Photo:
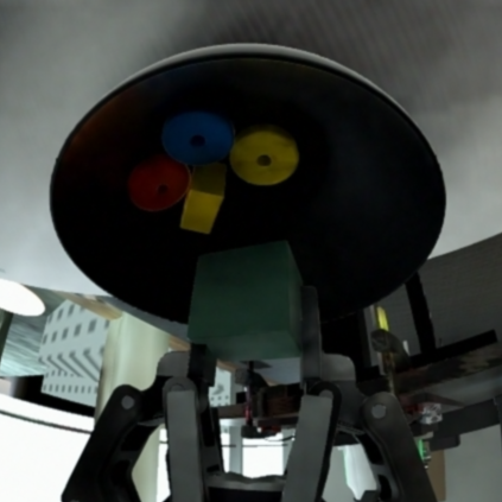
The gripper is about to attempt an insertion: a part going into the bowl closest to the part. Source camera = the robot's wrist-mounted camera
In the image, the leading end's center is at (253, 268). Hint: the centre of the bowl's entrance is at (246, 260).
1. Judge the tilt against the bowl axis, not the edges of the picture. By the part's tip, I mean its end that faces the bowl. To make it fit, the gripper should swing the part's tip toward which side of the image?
Left
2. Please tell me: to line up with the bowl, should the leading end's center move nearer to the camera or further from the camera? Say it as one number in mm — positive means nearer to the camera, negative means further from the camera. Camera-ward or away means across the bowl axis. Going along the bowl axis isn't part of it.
1
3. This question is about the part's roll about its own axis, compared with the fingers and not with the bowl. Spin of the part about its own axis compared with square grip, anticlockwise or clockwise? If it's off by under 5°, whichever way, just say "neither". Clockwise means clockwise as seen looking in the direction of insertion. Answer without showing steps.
Anticlockwise
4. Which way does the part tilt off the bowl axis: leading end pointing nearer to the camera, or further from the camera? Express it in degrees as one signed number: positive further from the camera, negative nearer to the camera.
0
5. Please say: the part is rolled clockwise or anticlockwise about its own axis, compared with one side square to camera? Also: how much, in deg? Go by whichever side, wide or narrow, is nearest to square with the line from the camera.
Anticlockwise, 20°
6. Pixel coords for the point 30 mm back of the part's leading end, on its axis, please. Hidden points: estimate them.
(250, 334)
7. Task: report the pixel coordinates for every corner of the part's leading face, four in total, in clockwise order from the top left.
(197, 254), (287, 238), (303, 280), (227, 290)
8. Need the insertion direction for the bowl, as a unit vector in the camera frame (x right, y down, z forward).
[0.02, -0.87, 0.50]
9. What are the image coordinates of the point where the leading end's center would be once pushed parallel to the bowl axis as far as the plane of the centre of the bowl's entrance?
(253, 260)
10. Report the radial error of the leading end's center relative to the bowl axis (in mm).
3 mm
